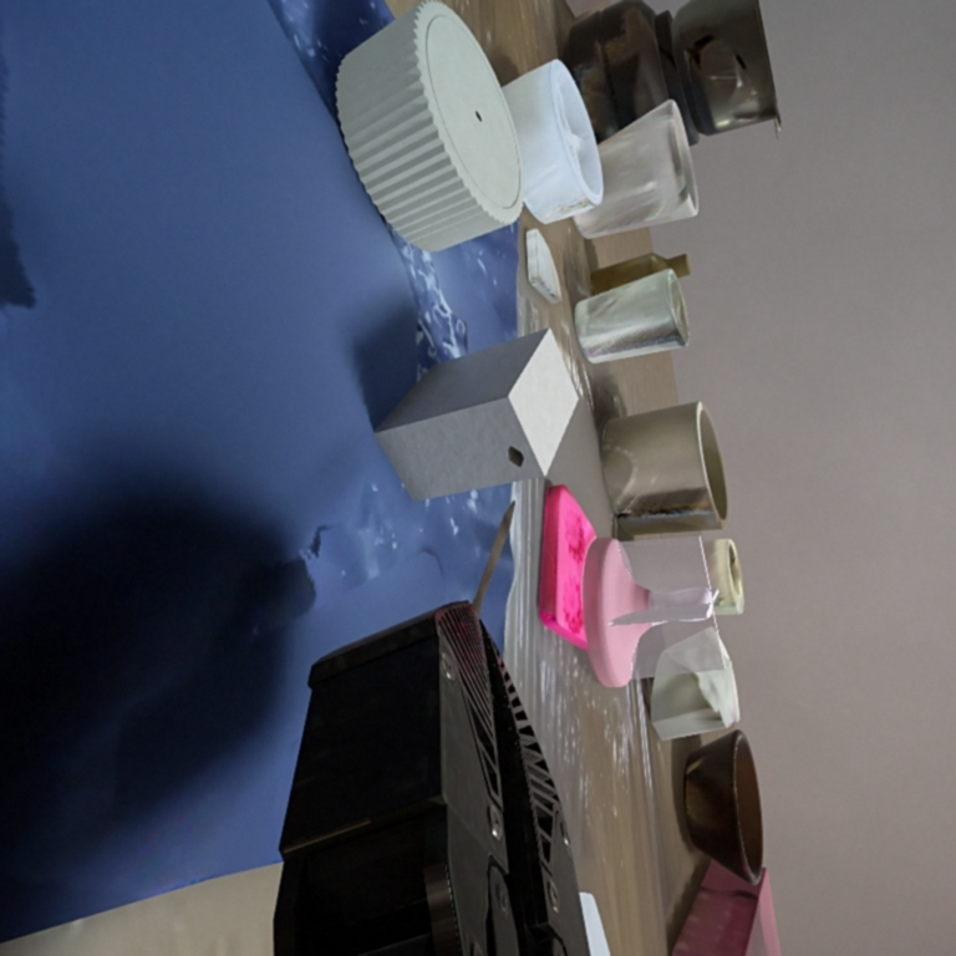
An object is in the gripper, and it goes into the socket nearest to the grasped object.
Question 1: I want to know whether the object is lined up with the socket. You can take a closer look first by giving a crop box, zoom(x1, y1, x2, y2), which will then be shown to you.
zoom(450, 420, 580, 550)
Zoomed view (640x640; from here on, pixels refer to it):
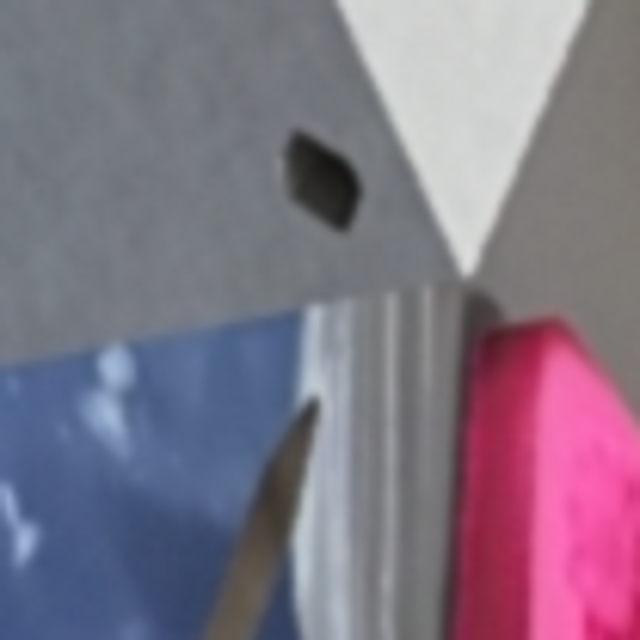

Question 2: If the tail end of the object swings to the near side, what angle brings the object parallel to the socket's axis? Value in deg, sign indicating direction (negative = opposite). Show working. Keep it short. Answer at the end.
If it were straight, the object would be seen about 41° from end-on
It's seen about 42° from end-on
Its tail end leans 42 - 41 = 1° to the far side, so its leading end points to the near side
Answer: 1

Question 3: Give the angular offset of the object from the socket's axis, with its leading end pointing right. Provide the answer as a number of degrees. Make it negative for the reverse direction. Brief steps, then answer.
Leading end at (316, 399)
10 mm back along its center line: (281, 495)
If it were straight, that would be at (272, 491)
The difference has a component of 9.3 px right
At about 15.59 px/mm, that's 9.3 / 15.59 = 0.6 mm
Its tail end leans asin(0.6 / 10) = 3° that way, so its leading end points left
Answer: -3

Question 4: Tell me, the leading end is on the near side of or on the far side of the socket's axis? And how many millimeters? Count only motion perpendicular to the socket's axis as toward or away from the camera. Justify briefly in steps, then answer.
Leading end at (316, 399), socket at (320, 182)
Gap along the axis ≈ 17.0 mm
Pushed straight in, it lands at (383, 257)
Its miss has a component of 40.5 px to the far side
Scale that way ≈ 11.11 px/mm
Offset = 40.5 / 11.11 = 3.6 mm
Answer: 3.6 mm to the far side
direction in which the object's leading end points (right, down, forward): [0.27, -0.60, 0.76]
